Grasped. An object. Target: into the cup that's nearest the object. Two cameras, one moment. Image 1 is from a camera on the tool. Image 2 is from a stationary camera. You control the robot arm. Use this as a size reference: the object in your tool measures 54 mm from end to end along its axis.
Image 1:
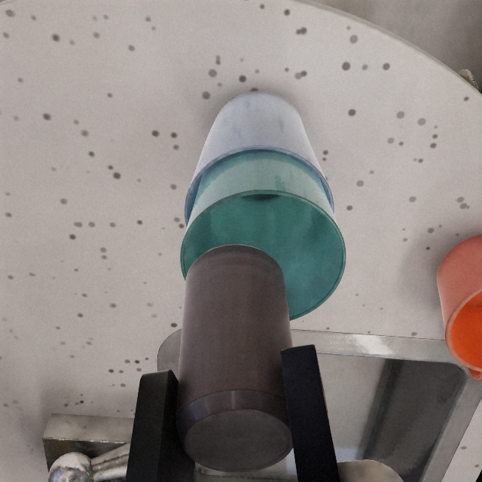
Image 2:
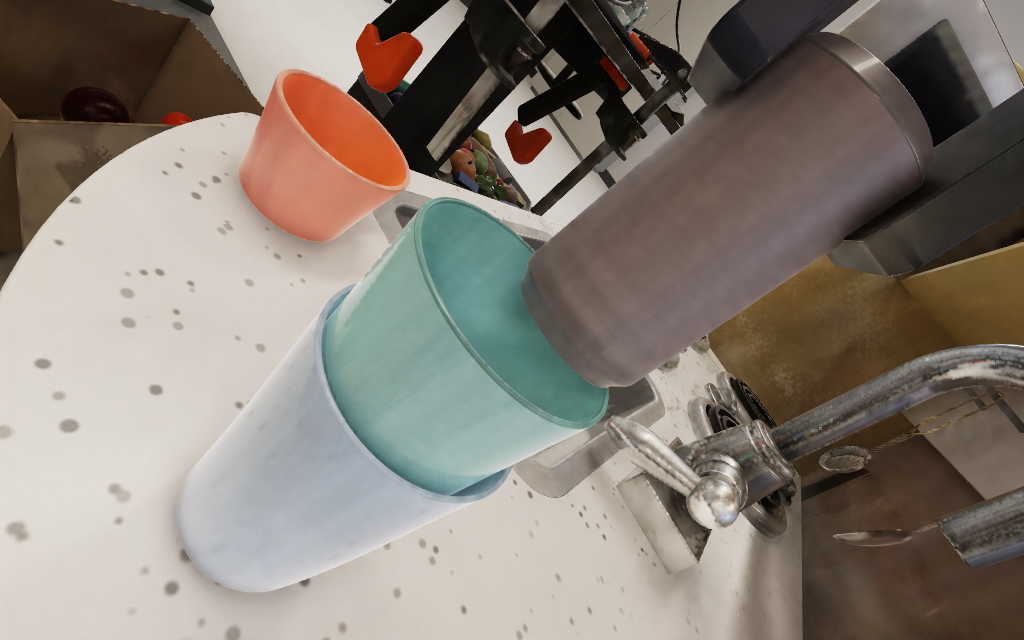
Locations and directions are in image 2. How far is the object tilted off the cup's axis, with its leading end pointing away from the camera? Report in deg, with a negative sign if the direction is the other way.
-4

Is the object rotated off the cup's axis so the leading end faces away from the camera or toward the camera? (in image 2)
toward

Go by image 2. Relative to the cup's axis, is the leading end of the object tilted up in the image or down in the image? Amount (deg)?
down, 1°

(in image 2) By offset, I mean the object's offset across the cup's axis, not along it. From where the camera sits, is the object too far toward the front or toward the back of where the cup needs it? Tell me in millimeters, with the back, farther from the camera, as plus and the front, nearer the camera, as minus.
+0.6 mm

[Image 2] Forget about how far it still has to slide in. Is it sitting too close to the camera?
No

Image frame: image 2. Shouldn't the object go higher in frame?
Yes

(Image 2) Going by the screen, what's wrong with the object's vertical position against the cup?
It's low

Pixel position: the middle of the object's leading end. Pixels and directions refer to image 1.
(234, 274)

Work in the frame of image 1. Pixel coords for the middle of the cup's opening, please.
(262, 262)

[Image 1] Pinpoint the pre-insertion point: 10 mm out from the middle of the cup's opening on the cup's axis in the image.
(263, 283)

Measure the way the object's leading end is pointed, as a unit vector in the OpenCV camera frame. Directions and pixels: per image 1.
[-0.02, -0.62, 0.79]

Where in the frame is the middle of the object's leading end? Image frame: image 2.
(566, 330)

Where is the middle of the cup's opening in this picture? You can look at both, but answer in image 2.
(522, 305)

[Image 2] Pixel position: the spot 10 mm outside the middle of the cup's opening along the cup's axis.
(565, 271)

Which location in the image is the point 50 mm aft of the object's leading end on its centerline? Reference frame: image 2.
(839, 122)

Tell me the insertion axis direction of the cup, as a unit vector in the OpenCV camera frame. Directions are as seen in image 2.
[-0.72, 0.56, 0.42]

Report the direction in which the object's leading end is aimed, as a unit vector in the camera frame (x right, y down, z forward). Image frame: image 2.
[-0.73, 0.59, 0.35]

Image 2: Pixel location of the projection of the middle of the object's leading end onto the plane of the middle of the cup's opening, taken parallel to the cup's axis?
(550, 341)

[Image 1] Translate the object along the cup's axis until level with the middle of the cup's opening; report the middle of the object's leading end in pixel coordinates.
(235, 267)
